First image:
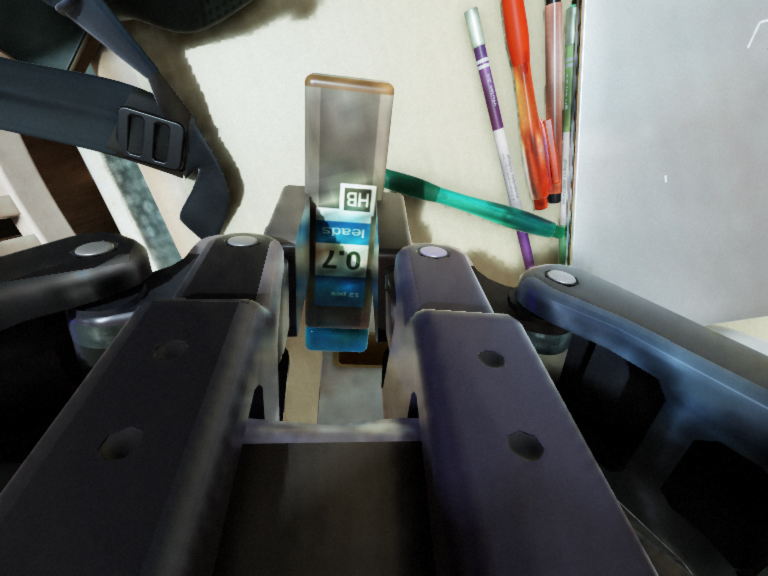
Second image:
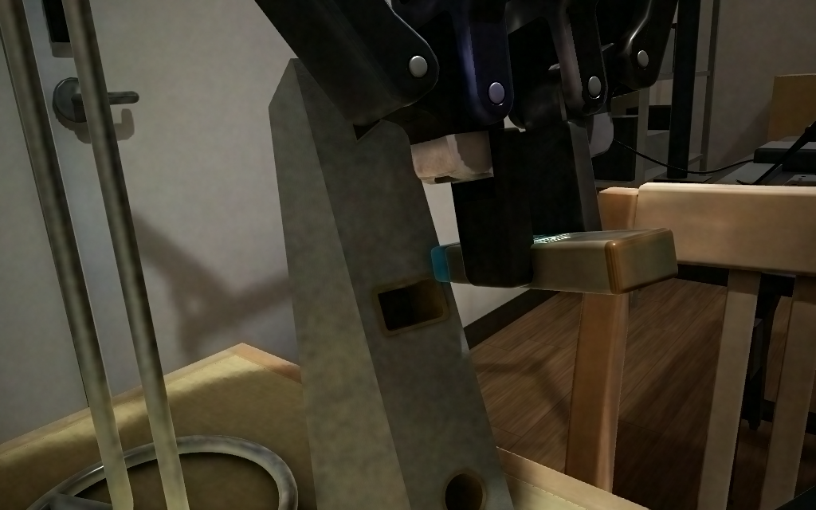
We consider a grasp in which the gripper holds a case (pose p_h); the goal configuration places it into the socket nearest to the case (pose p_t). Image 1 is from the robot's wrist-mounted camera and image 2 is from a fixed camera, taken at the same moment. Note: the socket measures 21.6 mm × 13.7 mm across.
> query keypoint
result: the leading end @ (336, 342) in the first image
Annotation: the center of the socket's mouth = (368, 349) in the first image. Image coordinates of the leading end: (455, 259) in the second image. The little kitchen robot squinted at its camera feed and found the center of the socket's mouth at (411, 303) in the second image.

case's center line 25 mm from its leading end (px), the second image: (503, 259)
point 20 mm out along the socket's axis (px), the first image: (374, 311)
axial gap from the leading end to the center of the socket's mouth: 15.0 mm
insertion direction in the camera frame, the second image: [-0.41, 0.20, 0.89]
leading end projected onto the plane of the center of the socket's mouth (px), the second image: (434, 268)
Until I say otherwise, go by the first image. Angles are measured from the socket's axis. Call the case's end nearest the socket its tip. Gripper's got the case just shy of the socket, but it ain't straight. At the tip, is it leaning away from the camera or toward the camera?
Toward
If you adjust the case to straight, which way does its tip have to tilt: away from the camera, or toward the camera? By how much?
Away from the camera, 12 degrees
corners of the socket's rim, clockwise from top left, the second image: (376, 290), (433, 276), (444, 315), (387, 332)
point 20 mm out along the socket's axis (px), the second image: (439, 295)
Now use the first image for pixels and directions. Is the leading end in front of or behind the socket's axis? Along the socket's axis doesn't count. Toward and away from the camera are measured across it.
in front
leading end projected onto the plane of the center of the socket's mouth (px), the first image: (334, 370)
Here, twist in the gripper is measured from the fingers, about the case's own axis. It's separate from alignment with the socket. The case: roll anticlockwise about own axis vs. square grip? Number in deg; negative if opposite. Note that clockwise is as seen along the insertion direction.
0
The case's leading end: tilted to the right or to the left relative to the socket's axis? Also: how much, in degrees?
1 degree right
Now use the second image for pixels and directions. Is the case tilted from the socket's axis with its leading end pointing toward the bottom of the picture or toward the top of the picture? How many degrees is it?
12 degrees up
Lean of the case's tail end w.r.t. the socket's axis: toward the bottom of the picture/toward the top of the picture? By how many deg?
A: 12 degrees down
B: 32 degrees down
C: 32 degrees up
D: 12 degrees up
A
